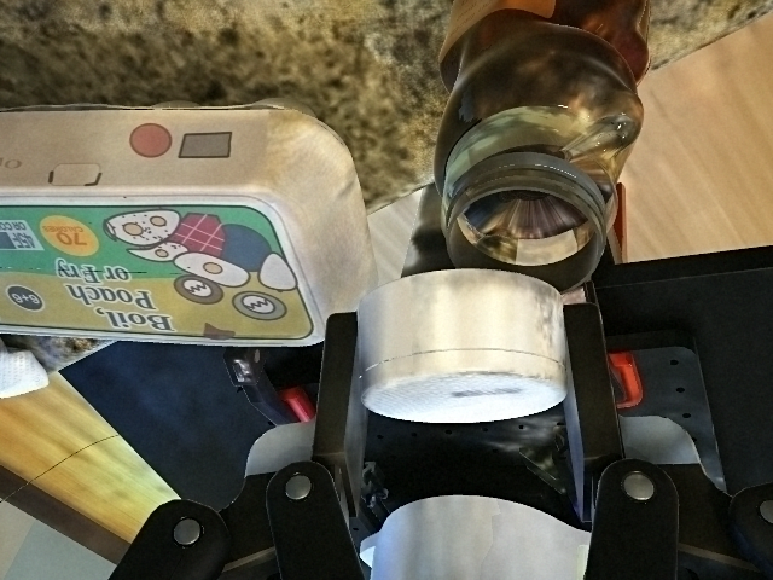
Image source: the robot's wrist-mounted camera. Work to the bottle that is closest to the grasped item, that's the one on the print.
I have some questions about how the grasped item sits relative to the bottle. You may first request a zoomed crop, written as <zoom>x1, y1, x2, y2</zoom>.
<zoom>320, 110, 720, 510</zoom>
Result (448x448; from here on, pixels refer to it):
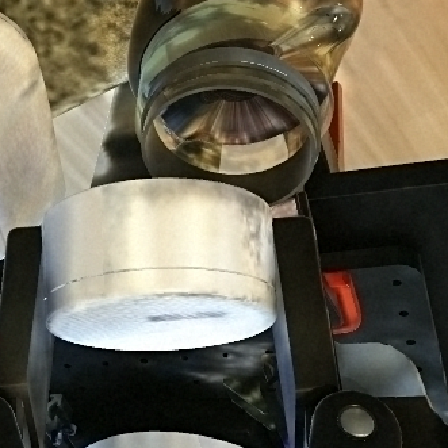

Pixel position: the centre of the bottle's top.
(226, 153)

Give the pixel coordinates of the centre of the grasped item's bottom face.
(155, 222)

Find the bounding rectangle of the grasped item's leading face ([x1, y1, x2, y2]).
[41, 177, 270, 258]

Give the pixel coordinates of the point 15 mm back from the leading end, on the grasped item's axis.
(159, 303)

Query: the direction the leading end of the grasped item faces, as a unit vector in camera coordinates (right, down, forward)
[-0.01, -0.93, 0.37]

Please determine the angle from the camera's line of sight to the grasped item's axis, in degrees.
70°

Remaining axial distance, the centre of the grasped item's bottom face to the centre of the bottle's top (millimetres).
19.2 mm

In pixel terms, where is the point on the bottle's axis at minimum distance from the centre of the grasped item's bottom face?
(218, 227)

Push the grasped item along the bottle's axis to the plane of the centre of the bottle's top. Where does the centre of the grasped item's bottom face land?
(168, 149)

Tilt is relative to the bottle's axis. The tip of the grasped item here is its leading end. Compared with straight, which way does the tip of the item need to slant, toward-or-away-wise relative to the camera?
Away from the camera

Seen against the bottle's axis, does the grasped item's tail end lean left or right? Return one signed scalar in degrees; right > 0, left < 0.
11

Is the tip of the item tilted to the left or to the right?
The tip is tilted to the left.

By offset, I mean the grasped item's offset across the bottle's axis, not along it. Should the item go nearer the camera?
Yes

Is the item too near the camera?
No
